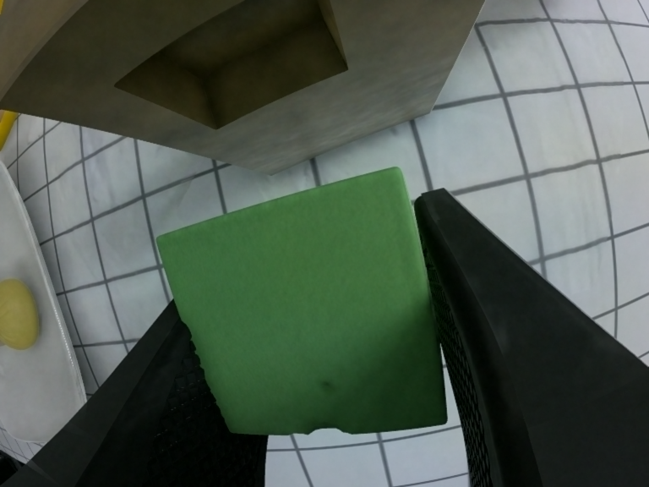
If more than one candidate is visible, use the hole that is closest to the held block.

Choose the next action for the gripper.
Swing the held block's back end 6 deg right and 5 deg toward the camera, pivoting on its leading end. Twist it 6 deg clockwise, as seen from its back end. Then guide it straight in.
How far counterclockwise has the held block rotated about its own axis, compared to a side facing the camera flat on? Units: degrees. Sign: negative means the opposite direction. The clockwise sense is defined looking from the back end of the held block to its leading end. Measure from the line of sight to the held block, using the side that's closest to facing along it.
19
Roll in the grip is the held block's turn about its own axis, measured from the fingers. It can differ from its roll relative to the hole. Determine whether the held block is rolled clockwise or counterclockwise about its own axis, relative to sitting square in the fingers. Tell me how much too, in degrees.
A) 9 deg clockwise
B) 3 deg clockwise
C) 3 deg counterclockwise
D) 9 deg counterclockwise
C
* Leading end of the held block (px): [301, 196]
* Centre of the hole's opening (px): [251, 69]
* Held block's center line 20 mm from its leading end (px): [332, 311]
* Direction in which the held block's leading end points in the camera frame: [-0.25, -0.96, -0.12]
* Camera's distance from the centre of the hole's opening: 6.2 cm
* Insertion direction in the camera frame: [-0.36, -0.93, -0.04]
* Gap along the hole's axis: 25.7 mm
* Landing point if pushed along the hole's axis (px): [252, 67]
